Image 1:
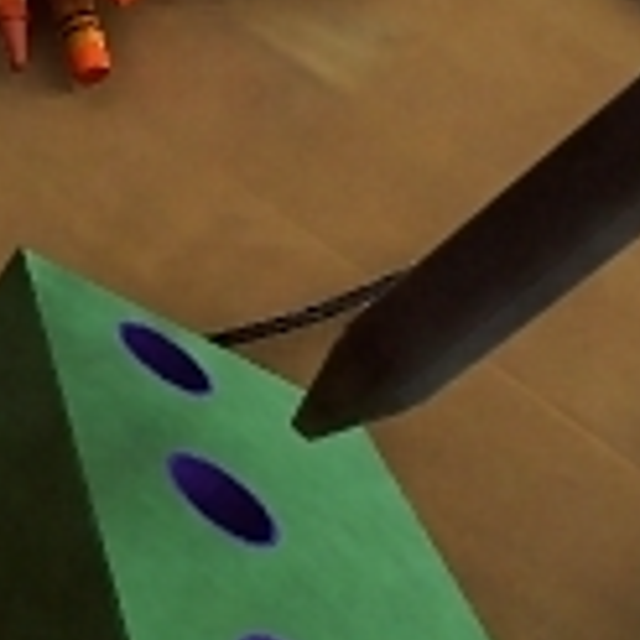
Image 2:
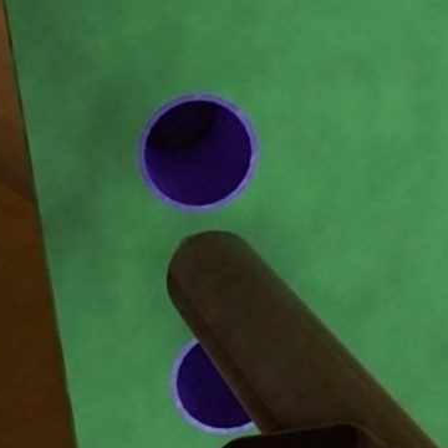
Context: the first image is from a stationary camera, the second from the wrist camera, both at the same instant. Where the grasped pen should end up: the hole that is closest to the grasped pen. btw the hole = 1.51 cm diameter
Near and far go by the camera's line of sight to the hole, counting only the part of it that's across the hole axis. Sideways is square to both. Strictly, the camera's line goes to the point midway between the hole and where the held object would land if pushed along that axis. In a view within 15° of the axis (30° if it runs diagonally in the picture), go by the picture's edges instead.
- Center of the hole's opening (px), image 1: (222, 499)
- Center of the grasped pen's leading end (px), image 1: (298, 433)
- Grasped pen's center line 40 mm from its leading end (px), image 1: (607, 183)
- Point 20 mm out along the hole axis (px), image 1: (327, 383)
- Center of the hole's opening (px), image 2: (198, 153)
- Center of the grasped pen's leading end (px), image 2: (189, 246)
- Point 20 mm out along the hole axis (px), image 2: (216, 186)
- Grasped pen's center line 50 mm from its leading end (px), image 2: (314, 403)
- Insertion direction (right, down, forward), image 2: [-0.12, -0.27, 0.96]
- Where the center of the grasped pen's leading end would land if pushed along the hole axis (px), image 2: (176, 215)
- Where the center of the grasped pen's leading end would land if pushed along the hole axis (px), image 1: (212, 527)
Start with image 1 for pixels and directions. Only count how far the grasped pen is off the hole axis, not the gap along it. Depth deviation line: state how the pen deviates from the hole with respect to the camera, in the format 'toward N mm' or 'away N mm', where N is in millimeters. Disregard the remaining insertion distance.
toward 9 mm
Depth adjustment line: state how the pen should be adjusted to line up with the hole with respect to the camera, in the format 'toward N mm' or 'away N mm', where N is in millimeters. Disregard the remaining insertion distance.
away 9 mm
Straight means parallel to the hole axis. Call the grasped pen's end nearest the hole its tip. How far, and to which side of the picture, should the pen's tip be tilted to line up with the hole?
8° to the right
